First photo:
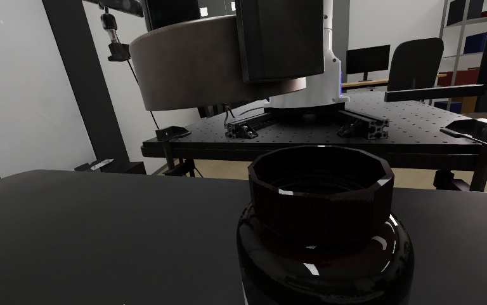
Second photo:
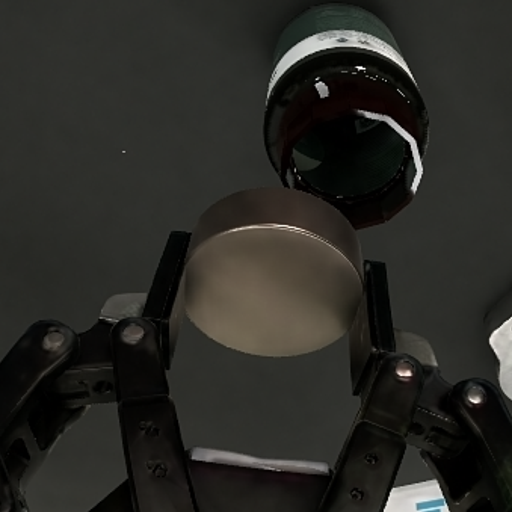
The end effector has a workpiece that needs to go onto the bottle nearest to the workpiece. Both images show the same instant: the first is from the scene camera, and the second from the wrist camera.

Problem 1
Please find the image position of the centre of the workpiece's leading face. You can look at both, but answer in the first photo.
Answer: [226, 97]
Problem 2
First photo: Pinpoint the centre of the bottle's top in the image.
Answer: [313, 163]
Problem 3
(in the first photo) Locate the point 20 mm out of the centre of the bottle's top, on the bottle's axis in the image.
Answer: [312, 108]
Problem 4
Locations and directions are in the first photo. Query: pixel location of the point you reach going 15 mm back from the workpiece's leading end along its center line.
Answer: [220, 52]
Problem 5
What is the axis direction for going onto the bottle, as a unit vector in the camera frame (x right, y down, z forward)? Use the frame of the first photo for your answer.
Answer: [0.11, 0.95, 0.30]
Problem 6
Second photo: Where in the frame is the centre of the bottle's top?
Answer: [352, 174]
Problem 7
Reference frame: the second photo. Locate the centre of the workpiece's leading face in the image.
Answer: [274, 258]
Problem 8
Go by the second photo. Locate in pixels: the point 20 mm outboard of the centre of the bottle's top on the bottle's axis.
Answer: [356, 208]
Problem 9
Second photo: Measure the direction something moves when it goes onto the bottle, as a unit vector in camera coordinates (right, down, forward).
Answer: [0.06, -0.63, 0.78]
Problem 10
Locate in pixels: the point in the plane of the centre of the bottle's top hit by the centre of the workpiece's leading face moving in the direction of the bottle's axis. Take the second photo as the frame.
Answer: [278, 209]
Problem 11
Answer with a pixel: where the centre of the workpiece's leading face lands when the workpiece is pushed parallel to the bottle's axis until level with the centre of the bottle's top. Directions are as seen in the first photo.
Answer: [235, 165]
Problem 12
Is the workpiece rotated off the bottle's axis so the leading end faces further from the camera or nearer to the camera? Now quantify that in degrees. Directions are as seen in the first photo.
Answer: 0 deg
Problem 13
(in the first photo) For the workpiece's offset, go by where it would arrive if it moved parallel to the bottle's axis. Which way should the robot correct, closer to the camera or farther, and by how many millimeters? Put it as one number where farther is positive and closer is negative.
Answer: -3 mm
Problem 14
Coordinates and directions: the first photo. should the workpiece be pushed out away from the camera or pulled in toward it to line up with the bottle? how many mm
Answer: pulled in toward the camera, 3 mm
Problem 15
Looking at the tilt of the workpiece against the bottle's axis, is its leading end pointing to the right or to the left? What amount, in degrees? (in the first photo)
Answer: Right, 1 deg
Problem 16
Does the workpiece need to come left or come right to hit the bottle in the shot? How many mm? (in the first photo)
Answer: Right, 29 mm
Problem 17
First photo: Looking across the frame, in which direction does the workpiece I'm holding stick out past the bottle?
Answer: To the left.
